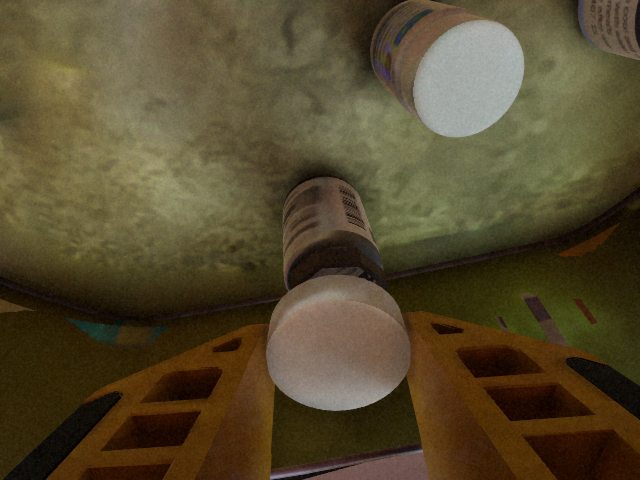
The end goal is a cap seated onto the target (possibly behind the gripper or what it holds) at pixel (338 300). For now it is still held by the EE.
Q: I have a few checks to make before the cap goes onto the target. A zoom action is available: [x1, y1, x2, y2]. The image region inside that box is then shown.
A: [210, 190, 420, 400]
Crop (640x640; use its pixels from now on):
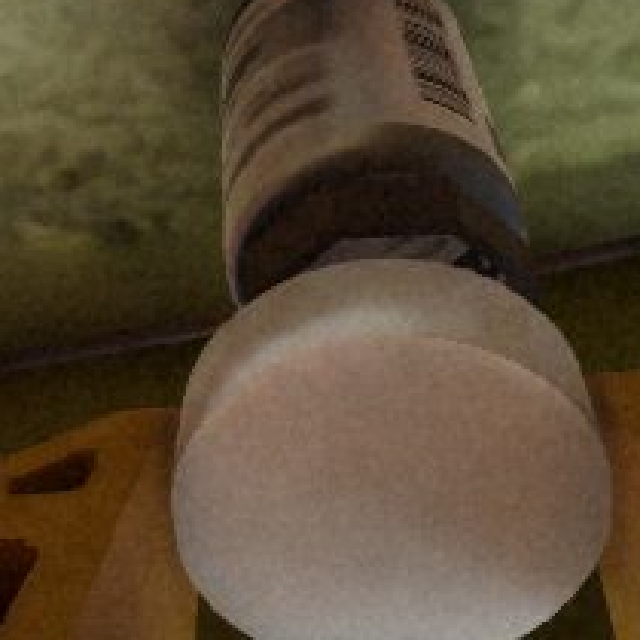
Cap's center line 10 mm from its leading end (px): (391, 515)
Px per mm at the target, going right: 11.1
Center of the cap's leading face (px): (384, 427)
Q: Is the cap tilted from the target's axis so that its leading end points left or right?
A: Right
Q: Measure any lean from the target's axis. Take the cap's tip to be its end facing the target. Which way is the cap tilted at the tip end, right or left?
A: Right
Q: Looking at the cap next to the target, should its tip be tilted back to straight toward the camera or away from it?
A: Its tip should be tilted back toward the camera.
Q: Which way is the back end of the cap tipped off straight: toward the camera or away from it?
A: The back end is tipped toward the camera.
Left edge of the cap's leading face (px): (185, 453)
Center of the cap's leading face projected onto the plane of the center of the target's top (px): (369, 332)
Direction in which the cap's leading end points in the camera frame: [-0.01, -0.46, 0.89]
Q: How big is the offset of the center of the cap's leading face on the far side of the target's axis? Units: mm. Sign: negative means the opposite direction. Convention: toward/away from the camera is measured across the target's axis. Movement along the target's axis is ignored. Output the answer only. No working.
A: -1.0
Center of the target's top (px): (391, 336)
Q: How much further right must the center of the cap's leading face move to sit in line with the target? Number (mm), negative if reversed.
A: 1.9
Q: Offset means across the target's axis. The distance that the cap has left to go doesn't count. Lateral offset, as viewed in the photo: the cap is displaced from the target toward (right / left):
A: Left
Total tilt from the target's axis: 8.4°
